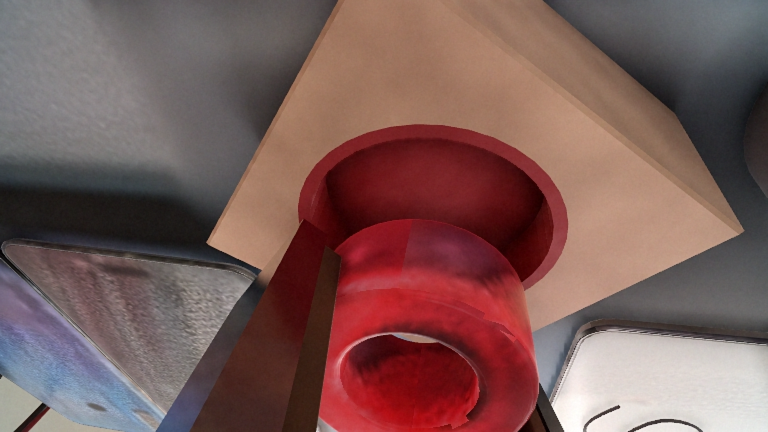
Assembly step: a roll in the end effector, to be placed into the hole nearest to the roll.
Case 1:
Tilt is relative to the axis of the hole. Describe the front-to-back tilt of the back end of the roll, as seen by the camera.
Leaning toward the camera
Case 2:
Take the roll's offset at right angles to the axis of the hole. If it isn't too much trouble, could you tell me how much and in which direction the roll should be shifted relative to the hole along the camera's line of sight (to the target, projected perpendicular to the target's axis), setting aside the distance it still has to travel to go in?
9.9 mm toward the camera
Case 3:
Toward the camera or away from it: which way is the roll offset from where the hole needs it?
Away
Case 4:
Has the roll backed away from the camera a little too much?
Yes
